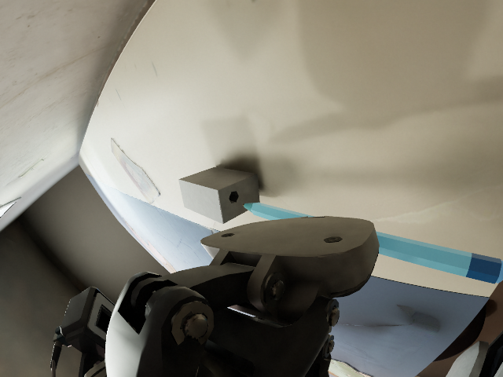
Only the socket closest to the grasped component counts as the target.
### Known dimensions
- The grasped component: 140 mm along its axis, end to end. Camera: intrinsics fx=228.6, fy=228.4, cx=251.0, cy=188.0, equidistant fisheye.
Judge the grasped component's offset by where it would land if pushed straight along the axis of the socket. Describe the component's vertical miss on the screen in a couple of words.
Too far down
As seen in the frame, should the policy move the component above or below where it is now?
Above
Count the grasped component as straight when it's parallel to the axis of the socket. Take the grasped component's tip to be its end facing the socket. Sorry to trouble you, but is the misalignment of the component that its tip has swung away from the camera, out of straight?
Yes
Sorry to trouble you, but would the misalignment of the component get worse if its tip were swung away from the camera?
Yes
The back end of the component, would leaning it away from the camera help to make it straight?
Yes
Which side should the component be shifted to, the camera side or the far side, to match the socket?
The far side, 1.8 mm.
